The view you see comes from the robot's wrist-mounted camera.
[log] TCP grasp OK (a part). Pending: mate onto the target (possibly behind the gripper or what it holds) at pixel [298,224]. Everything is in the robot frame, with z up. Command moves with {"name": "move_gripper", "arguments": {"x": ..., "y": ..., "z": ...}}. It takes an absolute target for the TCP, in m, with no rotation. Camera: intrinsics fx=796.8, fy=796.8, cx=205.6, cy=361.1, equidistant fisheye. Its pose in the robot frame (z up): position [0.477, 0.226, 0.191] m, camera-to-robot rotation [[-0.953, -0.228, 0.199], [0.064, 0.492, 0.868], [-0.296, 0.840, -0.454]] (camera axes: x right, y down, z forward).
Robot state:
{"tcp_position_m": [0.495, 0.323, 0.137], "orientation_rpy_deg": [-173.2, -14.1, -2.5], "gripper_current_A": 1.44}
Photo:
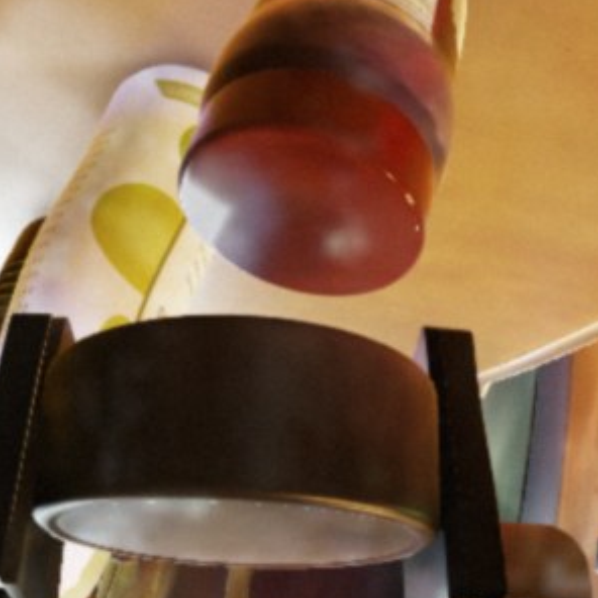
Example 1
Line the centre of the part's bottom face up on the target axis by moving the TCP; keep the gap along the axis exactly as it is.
{"name": "move_gripper", "arguments": {"x": 0.496, "y": 0.330, "z": 0.137}}
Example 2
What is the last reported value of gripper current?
1.44 A
